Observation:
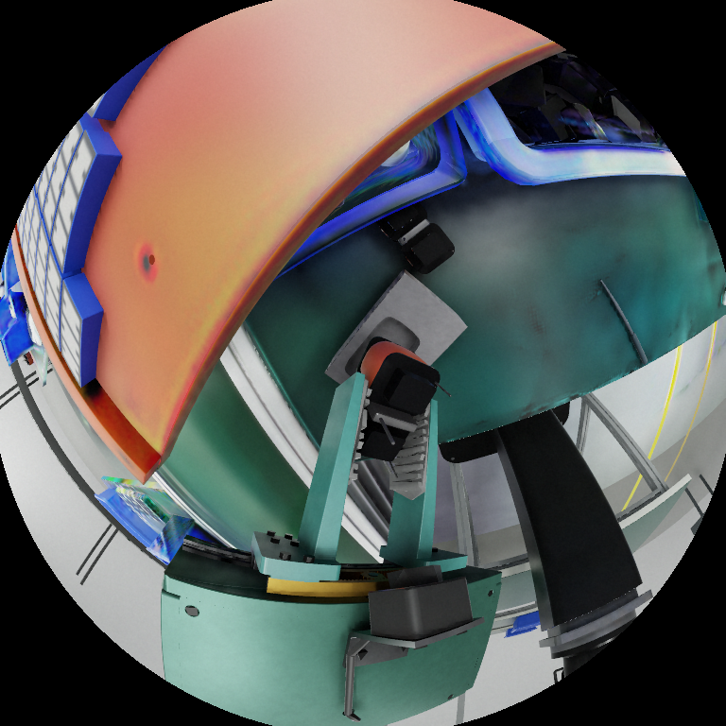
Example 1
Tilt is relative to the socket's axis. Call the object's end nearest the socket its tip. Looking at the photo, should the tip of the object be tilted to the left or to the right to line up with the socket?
To the right.
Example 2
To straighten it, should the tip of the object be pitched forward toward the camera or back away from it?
The tip should be pitched forward toward the camera.
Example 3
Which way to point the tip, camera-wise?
Toward the camera.
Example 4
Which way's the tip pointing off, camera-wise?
Away from the camera.
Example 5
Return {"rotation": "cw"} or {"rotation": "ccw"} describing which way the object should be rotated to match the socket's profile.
{"rotation": "cw"}
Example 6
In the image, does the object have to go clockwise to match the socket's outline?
Yes.
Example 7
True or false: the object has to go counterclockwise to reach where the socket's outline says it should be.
False.
